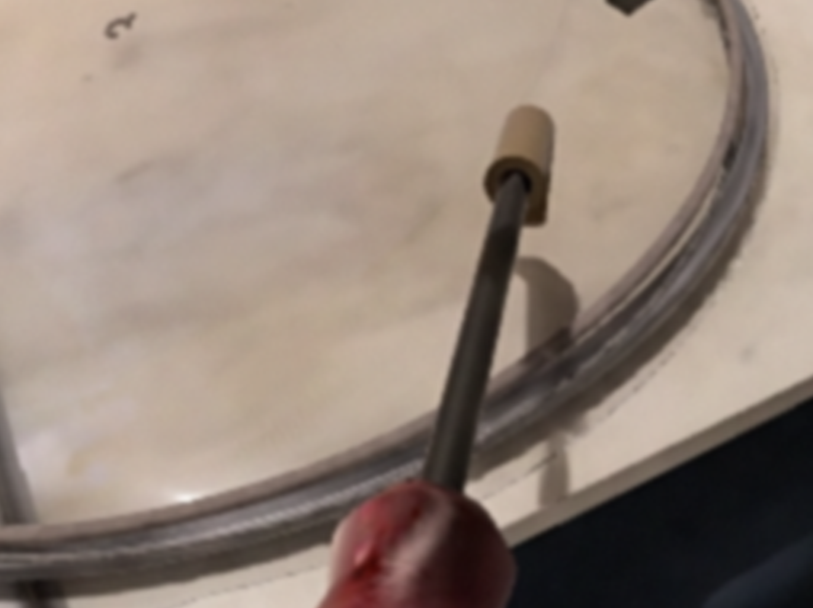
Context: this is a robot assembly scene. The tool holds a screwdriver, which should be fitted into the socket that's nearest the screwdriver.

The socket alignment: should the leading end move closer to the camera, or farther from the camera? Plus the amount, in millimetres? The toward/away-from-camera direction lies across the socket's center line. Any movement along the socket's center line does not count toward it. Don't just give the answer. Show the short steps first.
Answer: Leading end at (517, 177), socket at (514, 184)
Gap along the axis ≈ 1.0 mm
Pushed straight in, it lands at (517, 176)
Its miss has a component of 9.3 px closer to the camera
Scale that way ≈ 4.77 px/mm
Offset = 9.3 / 4.77 = 1.9 mm
Final answer: Farther, 1.9 mm
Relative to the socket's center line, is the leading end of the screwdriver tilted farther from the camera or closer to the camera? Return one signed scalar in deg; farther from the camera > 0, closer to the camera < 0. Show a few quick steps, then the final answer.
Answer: If it were straight, the screwdriver would be seen about 19° from end-on
It's seen about 28° from end-on
Its rear end leans 28 - 19 = 9° farther from the camera, so its leading end points closer to the camera
Final answer: -9
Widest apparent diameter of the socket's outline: 35 px
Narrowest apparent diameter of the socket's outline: 32 px
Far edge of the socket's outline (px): (510, 200)
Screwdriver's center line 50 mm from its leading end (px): (481, 323)
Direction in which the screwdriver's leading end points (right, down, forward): [0.18, -0.70, 0.69]
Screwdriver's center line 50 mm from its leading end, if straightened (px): (489, 283)
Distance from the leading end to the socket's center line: 2.0 mm
